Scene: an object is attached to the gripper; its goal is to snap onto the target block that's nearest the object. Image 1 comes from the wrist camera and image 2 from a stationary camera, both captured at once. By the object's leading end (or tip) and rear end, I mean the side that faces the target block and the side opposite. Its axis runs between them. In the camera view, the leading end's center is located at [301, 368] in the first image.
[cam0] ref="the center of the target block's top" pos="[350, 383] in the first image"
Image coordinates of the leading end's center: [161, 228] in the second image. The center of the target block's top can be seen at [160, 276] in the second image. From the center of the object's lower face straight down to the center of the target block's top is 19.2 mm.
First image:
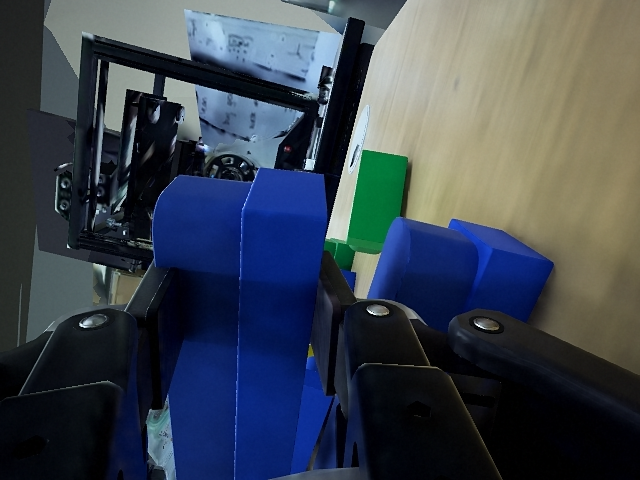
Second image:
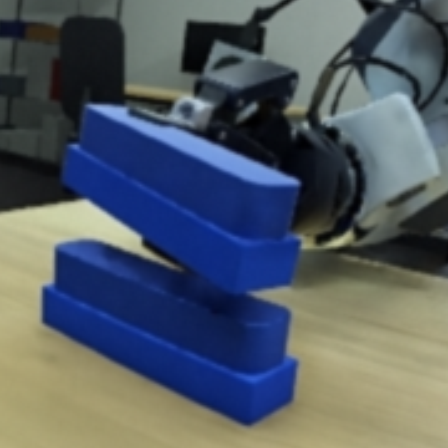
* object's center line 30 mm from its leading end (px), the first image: [210, 362]
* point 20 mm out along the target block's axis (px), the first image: [295, 373]
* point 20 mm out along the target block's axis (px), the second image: [164, 230]
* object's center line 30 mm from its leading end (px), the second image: [174, 160]
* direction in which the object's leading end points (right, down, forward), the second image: [-0.24, 0.94, 0.23]
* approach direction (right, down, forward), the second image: [-0.13, 0.98, 0.18]
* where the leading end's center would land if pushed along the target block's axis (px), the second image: [158, 271]
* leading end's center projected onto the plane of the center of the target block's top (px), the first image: [355, 379]

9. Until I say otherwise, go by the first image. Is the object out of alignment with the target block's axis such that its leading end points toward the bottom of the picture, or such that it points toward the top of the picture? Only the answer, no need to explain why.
up

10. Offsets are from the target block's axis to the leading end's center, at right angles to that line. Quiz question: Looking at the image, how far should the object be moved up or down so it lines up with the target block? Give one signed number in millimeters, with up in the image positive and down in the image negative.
-1.8 mm

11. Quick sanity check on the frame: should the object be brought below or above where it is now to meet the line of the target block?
Below

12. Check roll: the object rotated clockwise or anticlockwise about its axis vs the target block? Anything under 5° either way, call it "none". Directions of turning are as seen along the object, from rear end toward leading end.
clockwise

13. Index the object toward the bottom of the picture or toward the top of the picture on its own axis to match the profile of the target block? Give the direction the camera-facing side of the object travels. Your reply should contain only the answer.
up

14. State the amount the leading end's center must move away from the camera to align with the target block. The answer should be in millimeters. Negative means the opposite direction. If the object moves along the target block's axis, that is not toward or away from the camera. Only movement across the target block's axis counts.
6.4

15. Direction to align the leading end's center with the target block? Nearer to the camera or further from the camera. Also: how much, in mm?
further, 6.4 mm

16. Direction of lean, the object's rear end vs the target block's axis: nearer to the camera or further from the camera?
further

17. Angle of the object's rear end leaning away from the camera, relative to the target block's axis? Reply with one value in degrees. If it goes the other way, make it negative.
4

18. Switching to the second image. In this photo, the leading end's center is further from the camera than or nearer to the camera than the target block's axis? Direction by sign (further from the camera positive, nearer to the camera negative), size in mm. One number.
6.5
